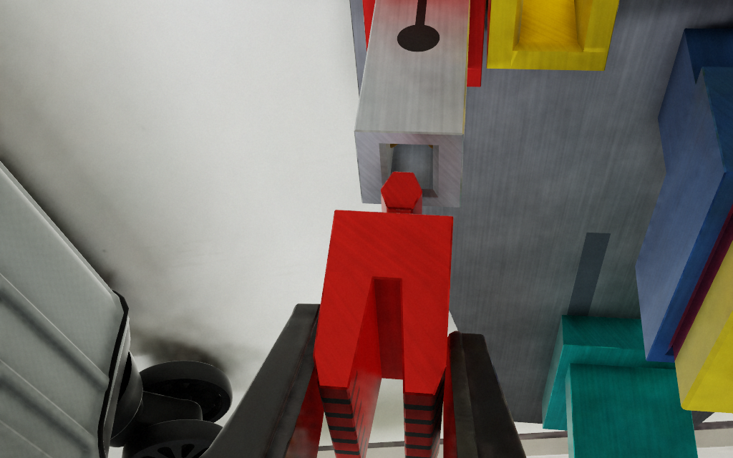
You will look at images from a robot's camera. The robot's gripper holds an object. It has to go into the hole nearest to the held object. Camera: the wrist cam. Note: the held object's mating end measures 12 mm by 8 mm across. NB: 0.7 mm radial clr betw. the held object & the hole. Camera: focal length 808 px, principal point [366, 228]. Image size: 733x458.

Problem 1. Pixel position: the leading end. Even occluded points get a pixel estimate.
[403, 189]

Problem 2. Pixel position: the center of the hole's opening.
[409, 171]

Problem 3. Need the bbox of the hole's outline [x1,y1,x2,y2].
[381, 145, 435, 195]

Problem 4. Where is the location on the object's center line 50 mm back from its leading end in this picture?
[381, 429]

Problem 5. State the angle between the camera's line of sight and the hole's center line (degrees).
48°

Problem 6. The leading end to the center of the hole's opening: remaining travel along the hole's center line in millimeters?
3 mm

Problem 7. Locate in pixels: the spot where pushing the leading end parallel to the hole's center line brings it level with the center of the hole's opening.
[404, 178]

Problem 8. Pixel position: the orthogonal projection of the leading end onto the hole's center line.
[408, 181]

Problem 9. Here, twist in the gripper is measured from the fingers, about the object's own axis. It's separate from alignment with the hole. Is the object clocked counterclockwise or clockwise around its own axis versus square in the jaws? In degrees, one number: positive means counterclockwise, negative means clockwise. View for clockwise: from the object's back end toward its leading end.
2

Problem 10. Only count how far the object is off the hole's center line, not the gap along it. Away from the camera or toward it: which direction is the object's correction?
Toward the camera.

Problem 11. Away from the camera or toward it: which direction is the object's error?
Away from the camera.

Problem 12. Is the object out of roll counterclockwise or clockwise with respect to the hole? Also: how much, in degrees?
clockwise, 1°

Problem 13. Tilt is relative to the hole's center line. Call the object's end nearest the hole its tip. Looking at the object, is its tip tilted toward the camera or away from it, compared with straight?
toward

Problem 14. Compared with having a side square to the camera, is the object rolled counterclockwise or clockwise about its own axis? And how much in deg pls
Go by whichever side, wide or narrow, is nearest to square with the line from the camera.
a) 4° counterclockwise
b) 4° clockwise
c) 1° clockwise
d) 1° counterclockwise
a

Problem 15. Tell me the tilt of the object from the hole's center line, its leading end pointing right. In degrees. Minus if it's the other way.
-1

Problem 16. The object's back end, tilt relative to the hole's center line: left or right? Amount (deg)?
right, 1°

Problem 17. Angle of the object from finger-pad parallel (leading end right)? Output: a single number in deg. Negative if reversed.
1
